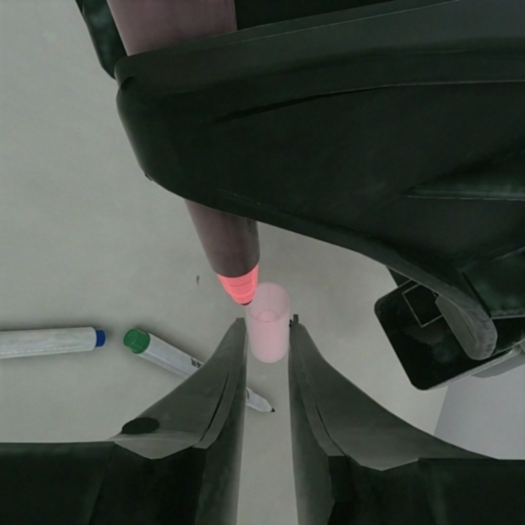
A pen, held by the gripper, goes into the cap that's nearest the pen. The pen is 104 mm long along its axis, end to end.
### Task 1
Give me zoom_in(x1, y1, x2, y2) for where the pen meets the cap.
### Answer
zoom_in(160, 260, 300, 400)
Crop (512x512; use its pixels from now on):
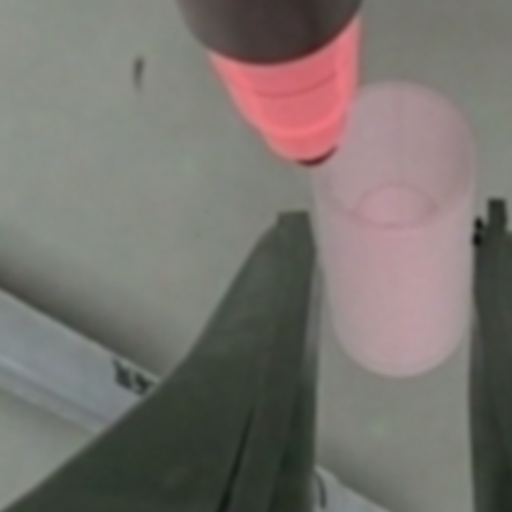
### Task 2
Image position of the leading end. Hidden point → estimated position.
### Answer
(316, 154)
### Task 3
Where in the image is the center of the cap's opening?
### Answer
(392, 155)
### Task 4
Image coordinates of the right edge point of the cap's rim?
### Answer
(464, 147)
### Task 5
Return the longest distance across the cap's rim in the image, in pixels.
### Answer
143 px
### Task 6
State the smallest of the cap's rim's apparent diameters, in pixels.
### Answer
132 px
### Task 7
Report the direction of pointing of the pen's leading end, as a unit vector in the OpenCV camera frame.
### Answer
[0.05, 0.47, 0.88]
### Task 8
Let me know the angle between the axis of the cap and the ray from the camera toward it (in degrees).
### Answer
22°
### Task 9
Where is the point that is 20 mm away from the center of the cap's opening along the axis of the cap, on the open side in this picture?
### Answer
(386, 36)
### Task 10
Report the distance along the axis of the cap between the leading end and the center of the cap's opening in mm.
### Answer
3.2 mm
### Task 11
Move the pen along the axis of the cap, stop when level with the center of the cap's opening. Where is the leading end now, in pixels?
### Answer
(319, 170)
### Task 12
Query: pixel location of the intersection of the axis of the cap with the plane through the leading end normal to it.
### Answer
(391, 138)
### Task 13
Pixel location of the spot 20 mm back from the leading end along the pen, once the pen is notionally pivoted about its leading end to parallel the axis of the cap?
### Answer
(295, 30)
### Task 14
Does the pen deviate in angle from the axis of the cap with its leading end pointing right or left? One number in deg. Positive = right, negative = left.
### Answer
1
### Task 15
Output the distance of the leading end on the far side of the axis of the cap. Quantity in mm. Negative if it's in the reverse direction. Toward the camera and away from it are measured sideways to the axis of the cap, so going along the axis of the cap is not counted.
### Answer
-0.6
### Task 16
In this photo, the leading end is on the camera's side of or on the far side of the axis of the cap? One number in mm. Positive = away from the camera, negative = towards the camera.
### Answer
-0.6
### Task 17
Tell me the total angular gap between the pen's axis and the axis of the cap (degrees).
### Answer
1°
